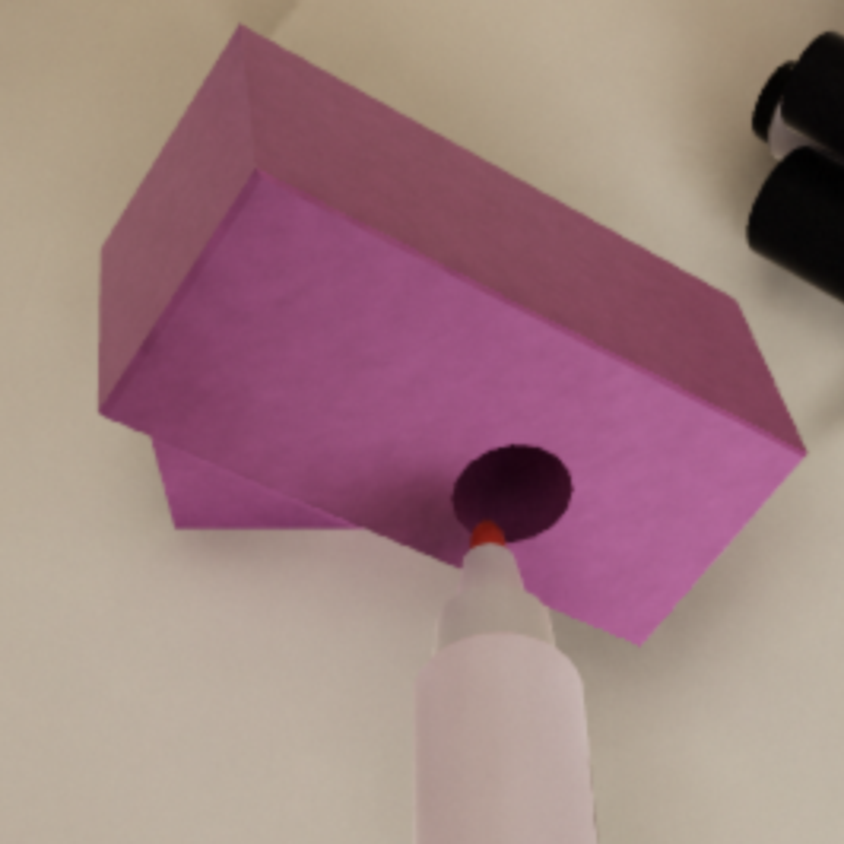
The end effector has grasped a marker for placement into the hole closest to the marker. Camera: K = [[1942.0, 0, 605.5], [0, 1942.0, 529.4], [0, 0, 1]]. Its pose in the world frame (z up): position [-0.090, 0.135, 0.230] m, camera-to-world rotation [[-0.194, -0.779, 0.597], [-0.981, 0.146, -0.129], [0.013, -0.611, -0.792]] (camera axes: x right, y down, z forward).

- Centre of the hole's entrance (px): (512, 494)
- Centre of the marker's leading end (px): (486, 523)
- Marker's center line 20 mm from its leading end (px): (495, 666)
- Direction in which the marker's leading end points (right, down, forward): [-0.09, -0.64, 0.76]
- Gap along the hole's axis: 3.6 mm
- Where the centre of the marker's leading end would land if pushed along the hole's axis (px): (481, 500)
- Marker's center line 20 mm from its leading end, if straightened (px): (518, 659)

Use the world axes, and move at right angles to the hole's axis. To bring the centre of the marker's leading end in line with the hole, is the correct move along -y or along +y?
-y

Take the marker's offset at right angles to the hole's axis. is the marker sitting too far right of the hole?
no

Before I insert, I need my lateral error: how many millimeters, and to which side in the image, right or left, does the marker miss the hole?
3.1 mm, left

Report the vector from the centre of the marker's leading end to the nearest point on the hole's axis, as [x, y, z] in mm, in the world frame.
[0.0, -3.1, 0.2]

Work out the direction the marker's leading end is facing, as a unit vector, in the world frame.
[0.97, -0.11, -0.21]

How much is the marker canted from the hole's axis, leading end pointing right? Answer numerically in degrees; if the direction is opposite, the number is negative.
6.2

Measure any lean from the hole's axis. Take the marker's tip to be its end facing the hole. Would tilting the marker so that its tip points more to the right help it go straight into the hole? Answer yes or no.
no
